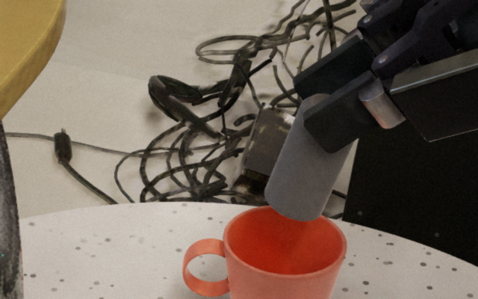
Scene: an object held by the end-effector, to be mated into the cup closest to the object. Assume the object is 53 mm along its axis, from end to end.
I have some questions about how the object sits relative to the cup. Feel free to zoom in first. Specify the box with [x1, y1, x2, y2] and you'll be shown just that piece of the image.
[190, 89, 400, 299]
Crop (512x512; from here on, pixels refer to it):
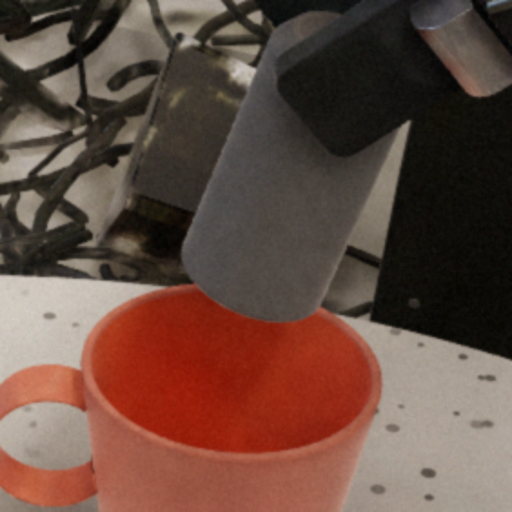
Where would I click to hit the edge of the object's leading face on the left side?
(179, 259)
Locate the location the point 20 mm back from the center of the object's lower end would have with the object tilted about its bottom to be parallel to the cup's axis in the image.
(257, 192)
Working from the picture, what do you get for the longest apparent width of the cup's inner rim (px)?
283 px
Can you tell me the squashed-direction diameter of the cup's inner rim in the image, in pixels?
163 px
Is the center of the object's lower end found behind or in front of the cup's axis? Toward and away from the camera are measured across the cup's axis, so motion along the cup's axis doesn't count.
In front
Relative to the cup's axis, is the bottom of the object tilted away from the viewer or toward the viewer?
Toward
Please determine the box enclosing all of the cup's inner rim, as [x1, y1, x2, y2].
[91, 287, 372, 451]
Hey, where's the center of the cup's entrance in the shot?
(231, 366)
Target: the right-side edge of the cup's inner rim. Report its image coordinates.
(373, 381)
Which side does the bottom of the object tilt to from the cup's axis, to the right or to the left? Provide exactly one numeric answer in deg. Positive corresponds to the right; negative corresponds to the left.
-15
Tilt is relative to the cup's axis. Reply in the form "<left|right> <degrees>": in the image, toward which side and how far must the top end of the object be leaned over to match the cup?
left 15
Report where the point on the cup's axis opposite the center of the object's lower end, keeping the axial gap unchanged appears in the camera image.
(241, 277)
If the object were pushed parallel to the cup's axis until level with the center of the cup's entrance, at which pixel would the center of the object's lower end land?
(238, 372)
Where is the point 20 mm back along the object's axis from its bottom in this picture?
(285, 196)
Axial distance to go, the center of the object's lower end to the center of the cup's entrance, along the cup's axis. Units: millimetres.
20.4 mm
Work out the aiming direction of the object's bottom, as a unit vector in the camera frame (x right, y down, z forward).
[-0.33, 0.81, 0.48]
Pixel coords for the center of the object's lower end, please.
(247, 283)
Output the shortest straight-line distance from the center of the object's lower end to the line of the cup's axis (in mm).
2.3 mm
